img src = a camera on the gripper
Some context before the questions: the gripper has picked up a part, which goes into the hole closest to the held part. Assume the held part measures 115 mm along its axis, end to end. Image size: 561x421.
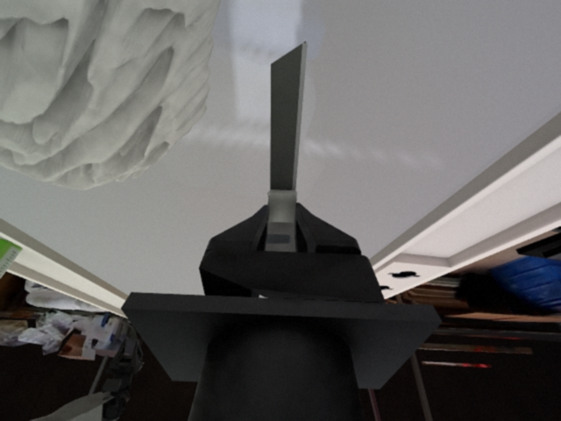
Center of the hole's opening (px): x=277, y=239
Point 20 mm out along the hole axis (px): x=278, y=227
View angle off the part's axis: 52 degrees
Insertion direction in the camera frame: [-0.03, 0.57, 0.82]
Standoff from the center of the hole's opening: 29.6 mm
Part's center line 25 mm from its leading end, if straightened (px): x=282, y=203
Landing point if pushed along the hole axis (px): x=280, y=239
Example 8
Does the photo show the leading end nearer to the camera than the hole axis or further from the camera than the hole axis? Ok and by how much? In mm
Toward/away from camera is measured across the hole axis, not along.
Further, 0.1 mm
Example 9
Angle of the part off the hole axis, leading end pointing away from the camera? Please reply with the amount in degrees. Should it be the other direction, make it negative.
-20
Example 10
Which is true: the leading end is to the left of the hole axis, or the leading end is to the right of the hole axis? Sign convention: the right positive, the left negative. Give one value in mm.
2.4
